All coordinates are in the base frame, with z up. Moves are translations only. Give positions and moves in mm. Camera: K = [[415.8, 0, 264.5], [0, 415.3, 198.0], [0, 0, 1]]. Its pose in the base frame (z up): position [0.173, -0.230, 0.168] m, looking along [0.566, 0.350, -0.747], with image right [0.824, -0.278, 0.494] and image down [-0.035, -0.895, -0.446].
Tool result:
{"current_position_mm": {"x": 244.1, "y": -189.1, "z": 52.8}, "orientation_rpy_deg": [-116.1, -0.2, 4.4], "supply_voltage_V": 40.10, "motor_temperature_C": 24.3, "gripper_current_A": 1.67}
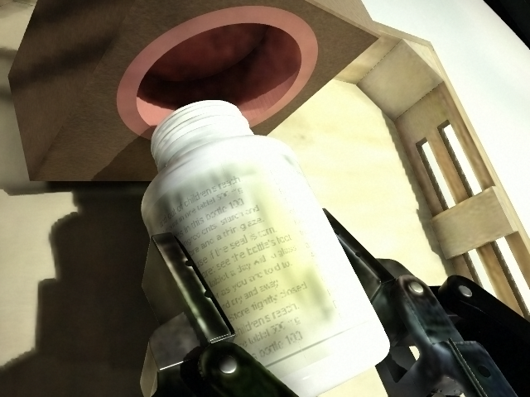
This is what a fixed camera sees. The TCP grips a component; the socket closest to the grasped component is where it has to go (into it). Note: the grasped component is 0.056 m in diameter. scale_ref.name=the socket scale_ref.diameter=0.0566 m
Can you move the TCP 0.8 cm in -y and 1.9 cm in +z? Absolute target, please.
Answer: {"x": 244.1, "y": -197.1, "z": 71.8}
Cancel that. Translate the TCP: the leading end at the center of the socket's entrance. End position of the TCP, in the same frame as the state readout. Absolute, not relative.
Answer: {"x": 244.9, "y": -186.6, "z": 74.3}
